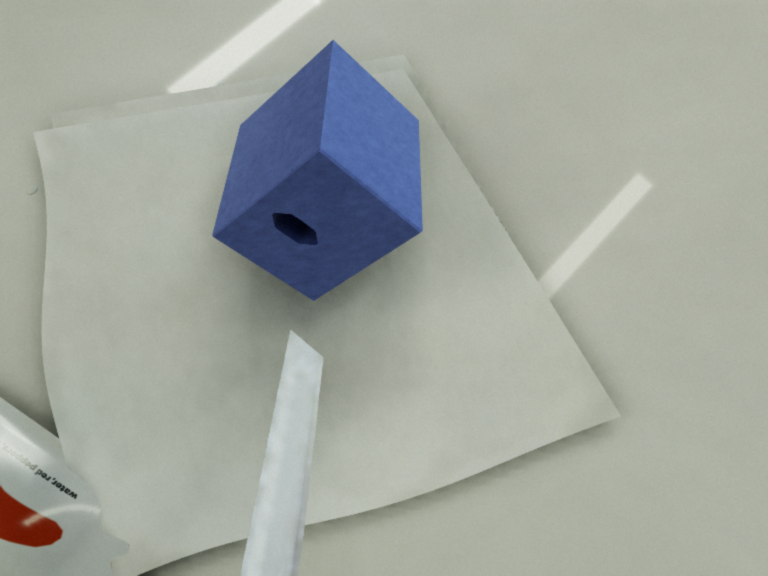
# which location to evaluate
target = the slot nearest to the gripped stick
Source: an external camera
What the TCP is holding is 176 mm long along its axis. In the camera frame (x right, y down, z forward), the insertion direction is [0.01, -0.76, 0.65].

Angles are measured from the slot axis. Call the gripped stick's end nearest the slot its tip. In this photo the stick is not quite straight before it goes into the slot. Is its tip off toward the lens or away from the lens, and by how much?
Away from the lens, 21°

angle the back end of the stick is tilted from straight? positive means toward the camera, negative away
+21°

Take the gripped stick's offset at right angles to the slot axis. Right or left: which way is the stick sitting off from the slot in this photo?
right
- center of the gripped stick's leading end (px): (307, 344)
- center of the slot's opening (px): (295, 229)
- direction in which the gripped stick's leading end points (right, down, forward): [-0.01, -0.47, 0.88]
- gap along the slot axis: 3.0 cm
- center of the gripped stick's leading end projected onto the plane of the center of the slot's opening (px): (319, 230)
